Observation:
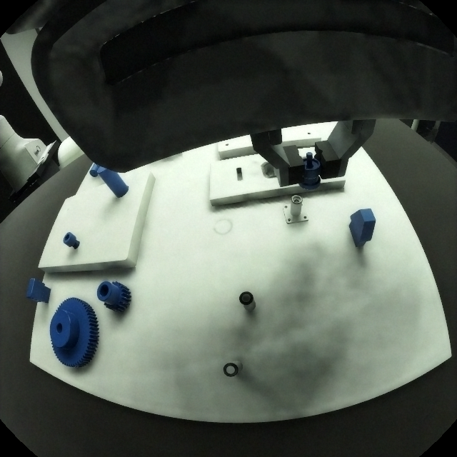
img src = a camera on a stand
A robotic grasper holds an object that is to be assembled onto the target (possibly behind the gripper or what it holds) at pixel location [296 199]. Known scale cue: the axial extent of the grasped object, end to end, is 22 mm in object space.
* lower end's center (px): [309, 182]
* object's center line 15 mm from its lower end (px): [309, 163]
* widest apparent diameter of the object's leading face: 22 px
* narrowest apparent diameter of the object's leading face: 15 px
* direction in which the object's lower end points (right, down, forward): [0.26, 0.58, 0.77]
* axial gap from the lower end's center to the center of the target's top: 17 mm
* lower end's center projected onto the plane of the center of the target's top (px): [306, 199]
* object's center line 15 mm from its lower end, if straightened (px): [311, 164]
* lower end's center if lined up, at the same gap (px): [298, 181]
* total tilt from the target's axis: 5.0°
